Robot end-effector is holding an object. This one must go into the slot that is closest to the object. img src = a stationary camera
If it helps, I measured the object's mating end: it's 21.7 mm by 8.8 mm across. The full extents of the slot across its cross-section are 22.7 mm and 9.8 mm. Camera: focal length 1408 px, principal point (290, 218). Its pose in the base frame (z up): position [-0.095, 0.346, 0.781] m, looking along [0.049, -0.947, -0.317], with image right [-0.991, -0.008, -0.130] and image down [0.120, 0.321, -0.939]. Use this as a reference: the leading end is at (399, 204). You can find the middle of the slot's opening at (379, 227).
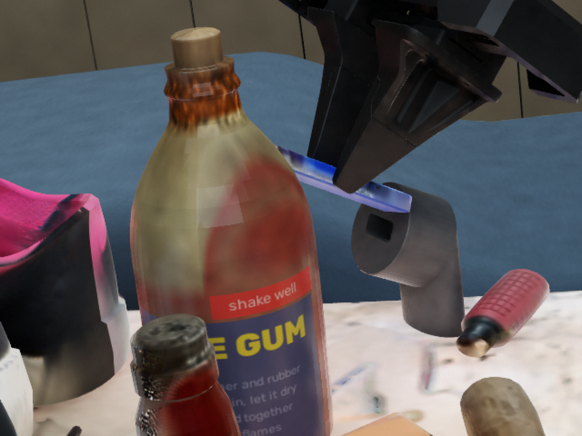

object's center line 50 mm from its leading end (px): (312, 172)
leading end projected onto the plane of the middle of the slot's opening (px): (403, 205)
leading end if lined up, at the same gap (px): (375, 226)
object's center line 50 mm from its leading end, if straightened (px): (311, 177)
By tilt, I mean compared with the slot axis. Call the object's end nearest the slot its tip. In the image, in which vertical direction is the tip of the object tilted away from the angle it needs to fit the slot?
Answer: Down
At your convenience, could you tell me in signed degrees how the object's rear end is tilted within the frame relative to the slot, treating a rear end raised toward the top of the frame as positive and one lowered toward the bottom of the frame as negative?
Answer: +2.5°
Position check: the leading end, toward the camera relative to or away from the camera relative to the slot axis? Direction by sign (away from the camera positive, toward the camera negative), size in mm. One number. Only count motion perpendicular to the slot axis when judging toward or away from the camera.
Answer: -13.2
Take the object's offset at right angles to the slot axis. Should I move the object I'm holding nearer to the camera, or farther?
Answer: I should move it farther.
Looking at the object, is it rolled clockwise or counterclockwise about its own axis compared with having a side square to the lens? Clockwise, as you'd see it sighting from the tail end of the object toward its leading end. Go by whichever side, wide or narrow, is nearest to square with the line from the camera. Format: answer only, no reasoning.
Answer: counterclockwise
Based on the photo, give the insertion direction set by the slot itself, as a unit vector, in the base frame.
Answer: [-0.76, -0.42, -0.49]
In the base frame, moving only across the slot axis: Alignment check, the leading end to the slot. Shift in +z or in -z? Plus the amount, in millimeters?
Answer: -z, 12.3 mm
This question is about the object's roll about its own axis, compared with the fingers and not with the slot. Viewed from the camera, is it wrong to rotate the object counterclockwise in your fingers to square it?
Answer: Yes
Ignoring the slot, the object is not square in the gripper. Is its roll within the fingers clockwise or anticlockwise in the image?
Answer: Anticlockwise
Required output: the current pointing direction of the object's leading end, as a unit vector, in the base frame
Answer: [-0.75, -0.41, -0.53]
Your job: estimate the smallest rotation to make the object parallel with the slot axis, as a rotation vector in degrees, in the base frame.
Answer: [-1, 2, 0]
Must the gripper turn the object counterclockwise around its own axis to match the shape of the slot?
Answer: no
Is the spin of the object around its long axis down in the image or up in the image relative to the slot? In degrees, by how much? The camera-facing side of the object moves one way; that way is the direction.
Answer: up, 11.0°
